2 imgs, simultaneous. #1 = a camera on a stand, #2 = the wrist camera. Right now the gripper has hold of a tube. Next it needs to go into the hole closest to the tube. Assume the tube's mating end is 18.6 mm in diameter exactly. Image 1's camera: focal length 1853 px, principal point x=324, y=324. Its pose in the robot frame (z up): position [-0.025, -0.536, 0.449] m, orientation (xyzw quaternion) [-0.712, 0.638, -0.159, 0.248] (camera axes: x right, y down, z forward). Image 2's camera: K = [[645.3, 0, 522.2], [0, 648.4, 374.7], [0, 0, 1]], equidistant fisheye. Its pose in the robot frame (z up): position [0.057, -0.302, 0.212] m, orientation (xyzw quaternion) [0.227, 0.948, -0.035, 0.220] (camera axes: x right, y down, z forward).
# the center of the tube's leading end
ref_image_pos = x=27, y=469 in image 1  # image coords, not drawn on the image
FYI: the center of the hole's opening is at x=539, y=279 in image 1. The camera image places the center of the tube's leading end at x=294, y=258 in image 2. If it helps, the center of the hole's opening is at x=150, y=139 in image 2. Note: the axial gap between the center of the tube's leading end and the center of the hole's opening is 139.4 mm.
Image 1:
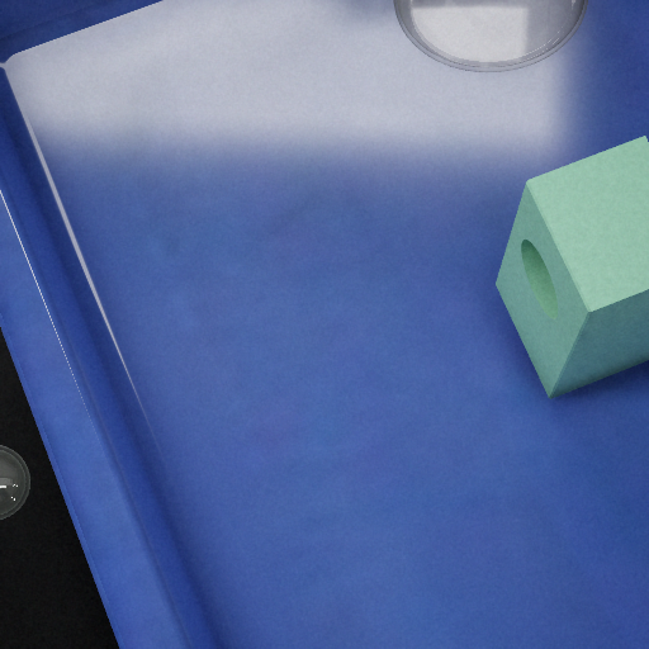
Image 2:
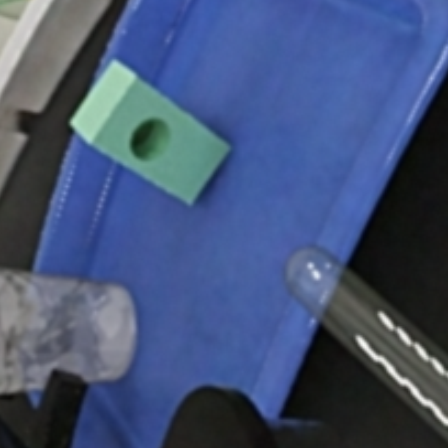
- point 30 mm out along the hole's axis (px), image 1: x=433, y=320
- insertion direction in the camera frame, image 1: [0.92, -0.36, 0.14]
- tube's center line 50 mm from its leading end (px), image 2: x=399, y=354
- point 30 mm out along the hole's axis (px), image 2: x=175, y=160
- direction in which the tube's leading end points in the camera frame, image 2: [-0.75, -0.63, 0.18]
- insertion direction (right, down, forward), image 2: [-0.76, -0.56, 0.34]
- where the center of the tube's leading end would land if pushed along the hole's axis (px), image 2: x=135, y=125
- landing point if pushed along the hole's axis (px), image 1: x=548, y=267
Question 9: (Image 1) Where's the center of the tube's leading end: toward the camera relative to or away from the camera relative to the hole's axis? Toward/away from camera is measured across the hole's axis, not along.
toward
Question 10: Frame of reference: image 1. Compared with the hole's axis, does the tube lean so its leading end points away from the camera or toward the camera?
toward
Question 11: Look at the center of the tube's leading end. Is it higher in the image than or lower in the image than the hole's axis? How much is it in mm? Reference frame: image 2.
0 mm
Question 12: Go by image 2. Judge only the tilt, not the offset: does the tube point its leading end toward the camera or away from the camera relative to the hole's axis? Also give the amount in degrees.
toward, 10°
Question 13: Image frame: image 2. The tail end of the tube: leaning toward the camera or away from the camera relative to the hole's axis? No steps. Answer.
away
